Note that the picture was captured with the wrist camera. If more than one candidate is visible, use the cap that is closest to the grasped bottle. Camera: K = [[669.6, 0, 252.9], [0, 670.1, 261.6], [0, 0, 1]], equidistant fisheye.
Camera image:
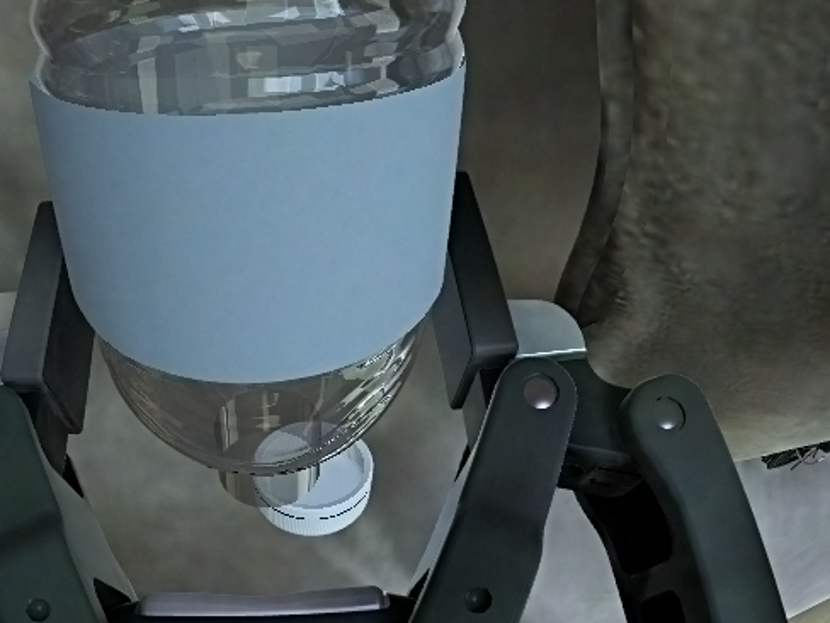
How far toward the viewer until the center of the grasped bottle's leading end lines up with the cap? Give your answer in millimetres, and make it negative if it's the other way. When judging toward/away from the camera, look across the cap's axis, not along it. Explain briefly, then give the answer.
Leading end at x=269, y=468, cap at x=312, y=462
Gap along the axis ≈ 1.2 mm
Pushed straight in, it lands at x=269, y=471
Its miss has a component of 7.5 px toward the viewer
Scale that way ≈ 3.28 px/mm
Offset = 7.5 / 3.28 = 2.3 mm
So: -2.3
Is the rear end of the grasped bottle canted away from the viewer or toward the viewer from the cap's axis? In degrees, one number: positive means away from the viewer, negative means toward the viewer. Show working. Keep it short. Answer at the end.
Leading end at x=269, y=468
50 mm back along its center line: x=259, y=285
If it were straight, that would be at x=259, y=286
The difference has a component of 0.6 px away from the viewer
At about 3.13 px/mm, that's 0.6 / 3.13 = 0.2 mm
Its rear end leans asin(0.2 / 50) = 0° that way
So: 0
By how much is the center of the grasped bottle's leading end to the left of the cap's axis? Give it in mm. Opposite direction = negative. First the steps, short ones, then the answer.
Leading end at x=269, y=468, cap at x=312, y=462
Gap along the axis ≈ 1.2 mm
Pushed straight in, it lands at x=269, y=471
Its miss has a component of 43.2 px to the left
Scale that way ≈ 4.36 px/mm
Offset = 43.2 / 4.36 = 9.9 mm
So: 9.9
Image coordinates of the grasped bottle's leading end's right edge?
x=320, y=466
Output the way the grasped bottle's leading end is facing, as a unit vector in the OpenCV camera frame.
[0.05, 0.85, 0.53]
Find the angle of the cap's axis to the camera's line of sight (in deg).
41 degrees
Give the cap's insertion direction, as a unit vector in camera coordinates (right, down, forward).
[0.05, 0.85, 0.53]
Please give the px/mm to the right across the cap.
4.3
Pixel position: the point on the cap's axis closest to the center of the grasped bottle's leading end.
x=312, y=459
